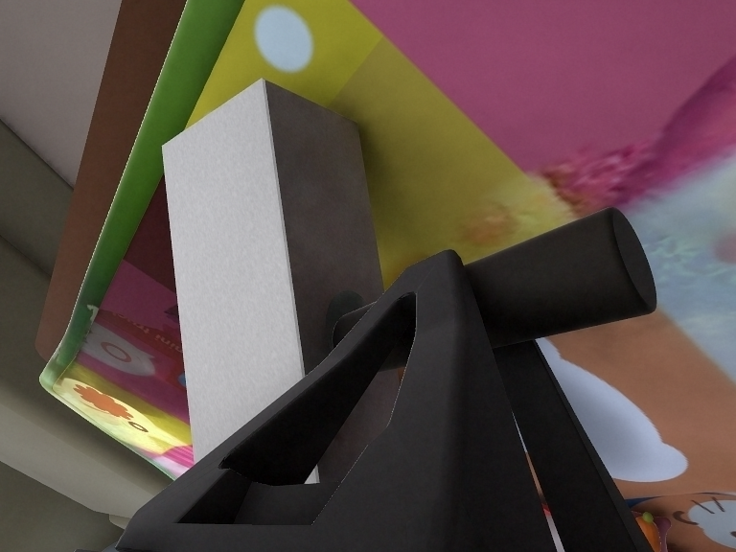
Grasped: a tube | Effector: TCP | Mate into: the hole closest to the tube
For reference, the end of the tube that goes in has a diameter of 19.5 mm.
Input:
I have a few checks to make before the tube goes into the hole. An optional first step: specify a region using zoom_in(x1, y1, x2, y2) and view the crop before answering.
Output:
zoom_in(210, 122, 640, 552)
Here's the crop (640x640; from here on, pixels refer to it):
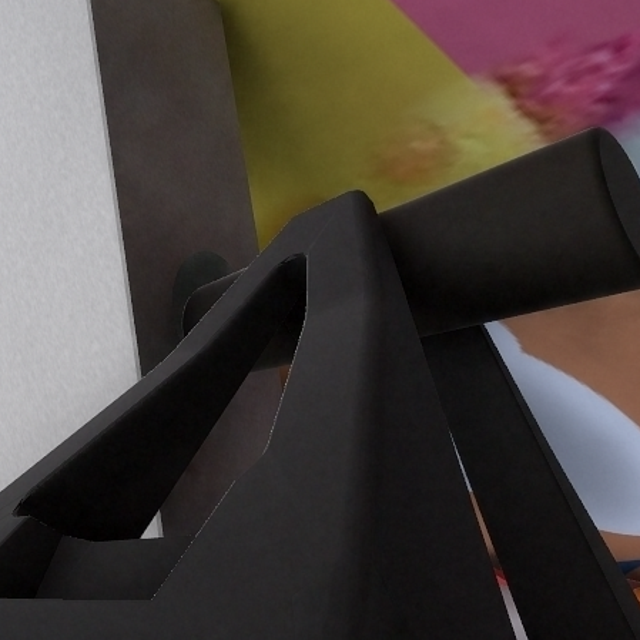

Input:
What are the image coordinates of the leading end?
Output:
(215, 331)

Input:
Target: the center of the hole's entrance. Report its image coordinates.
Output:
(212, 309)

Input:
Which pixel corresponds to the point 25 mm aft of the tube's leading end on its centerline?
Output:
(316, 299)

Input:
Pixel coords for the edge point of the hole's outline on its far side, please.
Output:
(247, 304)

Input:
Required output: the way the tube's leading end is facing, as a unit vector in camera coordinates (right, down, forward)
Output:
[-0.70, 0.31, 0.65]

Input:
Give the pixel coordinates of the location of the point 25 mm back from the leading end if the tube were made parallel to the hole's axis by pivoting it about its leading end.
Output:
(329, 314)

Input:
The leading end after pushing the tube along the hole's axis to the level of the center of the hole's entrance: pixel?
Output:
(206, 332)

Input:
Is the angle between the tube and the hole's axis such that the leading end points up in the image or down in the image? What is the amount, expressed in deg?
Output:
6.2° down

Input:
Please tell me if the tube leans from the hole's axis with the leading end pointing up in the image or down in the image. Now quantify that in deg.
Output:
6.2° down

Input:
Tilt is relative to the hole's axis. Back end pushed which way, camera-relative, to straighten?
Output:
Away from the camera.

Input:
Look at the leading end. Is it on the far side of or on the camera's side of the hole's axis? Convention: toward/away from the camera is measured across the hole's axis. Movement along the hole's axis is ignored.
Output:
camera's side

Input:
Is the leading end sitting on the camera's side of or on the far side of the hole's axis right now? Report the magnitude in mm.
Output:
3.0 mm to the camera's side

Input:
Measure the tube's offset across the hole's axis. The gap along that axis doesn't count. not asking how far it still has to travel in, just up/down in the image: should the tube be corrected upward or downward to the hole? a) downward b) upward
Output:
b

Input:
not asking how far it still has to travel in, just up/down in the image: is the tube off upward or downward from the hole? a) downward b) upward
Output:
a
